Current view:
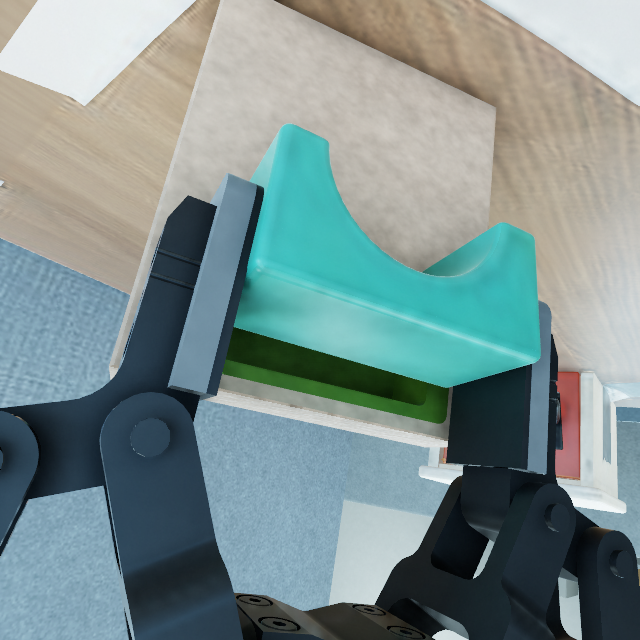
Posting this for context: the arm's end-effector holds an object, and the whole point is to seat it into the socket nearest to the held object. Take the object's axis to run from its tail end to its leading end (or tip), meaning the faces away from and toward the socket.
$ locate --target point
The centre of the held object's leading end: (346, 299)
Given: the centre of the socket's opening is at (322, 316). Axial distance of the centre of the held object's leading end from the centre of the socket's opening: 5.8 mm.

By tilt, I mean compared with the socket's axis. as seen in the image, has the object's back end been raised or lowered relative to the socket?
it's been raised.

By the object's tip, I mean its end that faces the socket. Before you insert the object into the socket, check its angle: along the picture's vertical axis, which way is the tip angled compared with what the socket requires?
Down

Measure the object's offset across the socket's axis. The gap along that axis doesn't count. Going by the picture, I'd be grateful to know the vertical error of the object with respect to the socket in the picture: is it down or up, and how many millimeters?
Up, 3.0 mm

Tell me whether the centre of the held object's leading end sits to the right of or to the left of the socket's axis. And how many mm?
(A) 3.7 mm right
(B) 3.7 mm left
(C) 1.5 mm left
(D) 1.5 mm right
A

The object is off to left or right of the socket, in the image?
Right

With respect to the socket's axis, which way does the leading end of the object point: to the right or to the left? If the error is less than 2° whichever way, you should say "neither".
left

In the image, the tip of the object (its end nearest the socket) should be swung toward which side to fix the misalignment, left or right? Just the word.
right

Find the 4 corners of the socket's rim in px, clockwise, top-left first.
(211, 218), (436, 292), (425, 407), (177, 347)

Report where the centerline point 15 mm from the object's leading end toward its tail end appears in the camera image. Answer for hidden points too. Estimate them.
(380, 275)

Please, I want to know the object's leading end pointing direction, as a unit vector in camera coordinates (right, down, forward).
[-0.44, 0.30, 0.85]

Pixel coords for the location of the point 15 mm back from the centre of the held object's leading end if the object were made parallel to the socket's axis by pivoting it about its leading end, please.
(376, 280)

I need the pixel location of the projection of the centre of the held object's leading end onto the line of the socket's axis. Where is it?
(331, 310)
